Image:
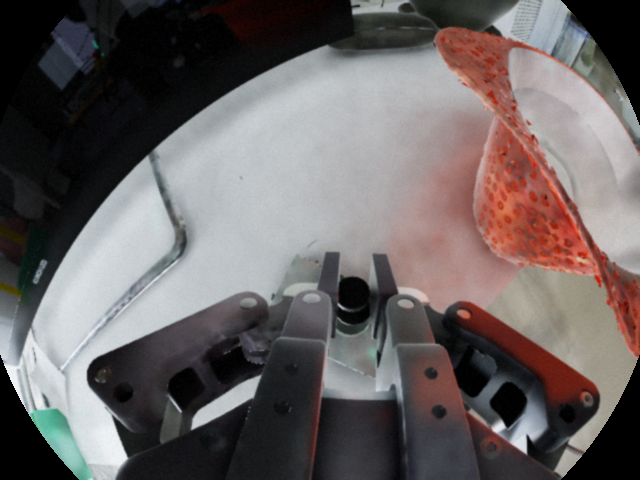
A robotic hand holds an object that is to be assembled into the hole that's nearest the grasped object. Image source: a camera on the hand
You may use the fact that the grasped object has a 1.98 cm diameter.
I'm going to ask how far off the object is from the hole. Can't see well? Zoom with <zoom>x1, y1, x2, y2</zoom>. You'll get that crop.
<zoom>300, 270, 410, 380</zoom>
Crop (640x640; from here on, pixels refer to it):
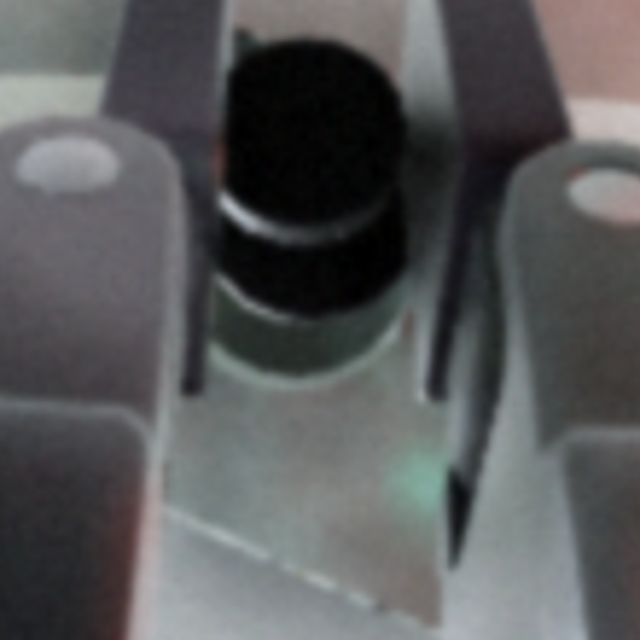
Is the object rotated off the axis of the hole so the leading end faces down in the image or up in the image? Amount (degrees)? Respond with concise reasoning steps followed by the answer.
Leading end at (311, 221)
20 mm back along its center line: (304, 136)
If it were straight, that would be at (304, 218)
The difference has a component of 82.9 px up in the image
At about 12.9 px/mm, that's 82.9 / 12.9 = 6.4 mm
Its tail end leans asin(6.4 / 20) = 19° that way, so its leading end points down in the image
=> down, 19 deg
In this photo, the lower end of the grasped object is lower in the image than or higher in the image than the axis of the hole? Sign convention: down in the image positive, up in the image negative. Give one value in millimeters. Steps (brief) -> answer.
Leading end at (311, 221), hole at (291, 267)
Gap along the axis ≈ 3.8 mm
Pushed straight in, it lands at (312, 222)
Its miss has a component of 44.6 px up in the image
Scale that way ≈ 10.6 px/mm
Offset = 44.6 / 10.6 = 4.2 mm
=> -4.2
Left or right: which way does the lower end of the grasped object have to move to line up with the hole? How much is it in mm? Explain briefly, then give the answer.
Leading end at (311, 221), hole at (291, 267)
Gap along the axis ≈ 3.8 mm
Pushed straight in, it lands at (312, 222)
Its miss has a component of 21.8 px right
Scale that way ≈ 10.73 px/mm
Offset = 21.8 / 10.73 = 2.0 mm
=> left, 2.0 mm
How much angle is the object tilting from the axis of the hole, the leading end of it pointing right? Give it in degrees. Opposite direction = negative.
0
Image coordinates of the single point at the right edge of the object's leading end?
(422, 217)
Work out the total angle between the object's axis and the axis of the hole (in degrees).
19 deg
